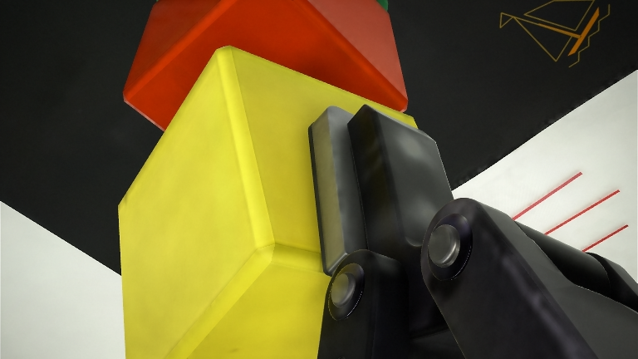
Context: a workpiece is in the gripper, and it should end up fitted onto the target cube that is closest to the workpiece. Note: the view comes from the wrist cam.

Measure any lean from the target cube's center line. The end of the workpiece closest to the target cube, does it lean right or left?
It leans left.
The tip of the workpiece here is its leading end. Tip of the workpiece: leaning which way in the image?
Left
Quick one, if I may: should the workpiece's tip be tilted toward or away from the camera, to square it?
Away
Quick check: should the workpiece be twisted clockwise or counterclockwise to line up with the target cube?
clockwise
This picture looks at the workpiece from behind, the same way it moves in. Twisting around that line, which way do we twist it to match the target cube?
Clockwise.
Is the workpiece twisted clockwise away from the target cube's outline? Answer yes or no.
No
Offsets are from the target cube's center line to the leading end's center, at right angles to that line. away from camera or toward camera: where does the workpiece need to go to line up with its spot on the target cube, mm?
toward camera, 2 mm
